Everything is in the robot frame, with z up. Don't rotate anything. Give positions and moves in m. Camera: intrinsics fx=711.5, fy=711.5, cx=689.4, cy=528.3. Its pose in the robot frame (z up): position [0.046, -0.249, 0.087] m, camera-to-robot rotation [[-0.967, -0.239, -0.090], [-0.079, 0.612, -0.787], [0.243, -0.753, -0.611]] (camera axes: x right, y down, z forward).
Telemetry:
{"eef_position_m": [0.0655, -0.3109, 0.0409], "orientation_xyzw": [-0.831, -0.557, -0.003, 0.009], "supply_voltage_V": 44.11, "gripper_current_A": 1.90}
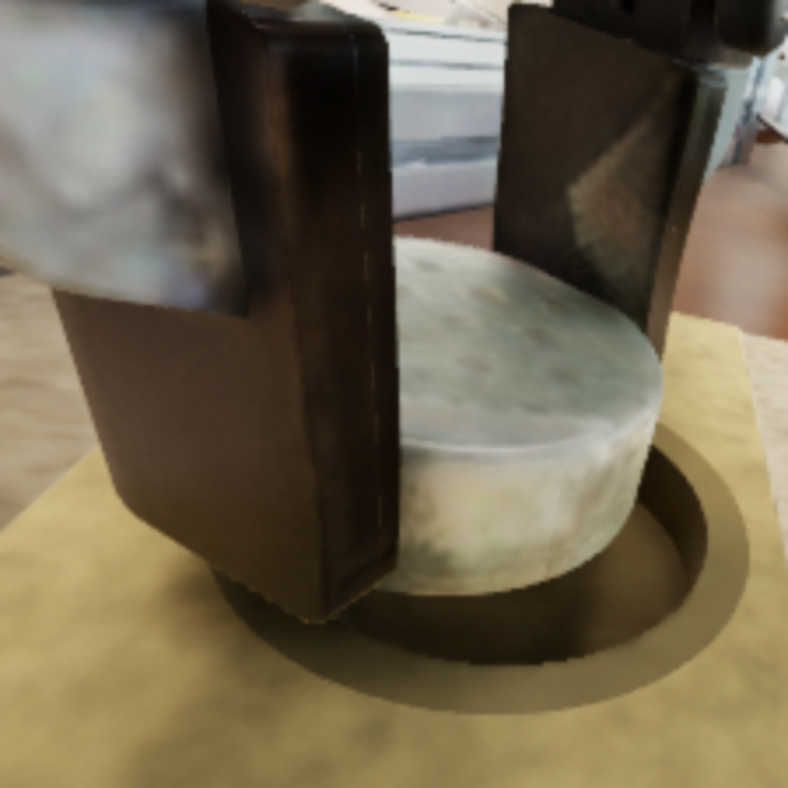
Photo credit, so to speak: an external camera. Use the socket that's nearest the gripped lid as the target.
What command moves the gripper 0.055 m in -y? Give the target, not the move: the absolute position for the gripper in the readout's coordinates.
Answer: [0.0655, -0.3659, 0.0409]
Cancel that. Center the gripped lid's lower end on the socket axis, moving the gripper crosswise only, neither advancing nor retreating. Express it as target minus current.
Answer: [-0.0066, -0.0004, 0.0000]
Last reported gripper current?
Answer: 1.90 A
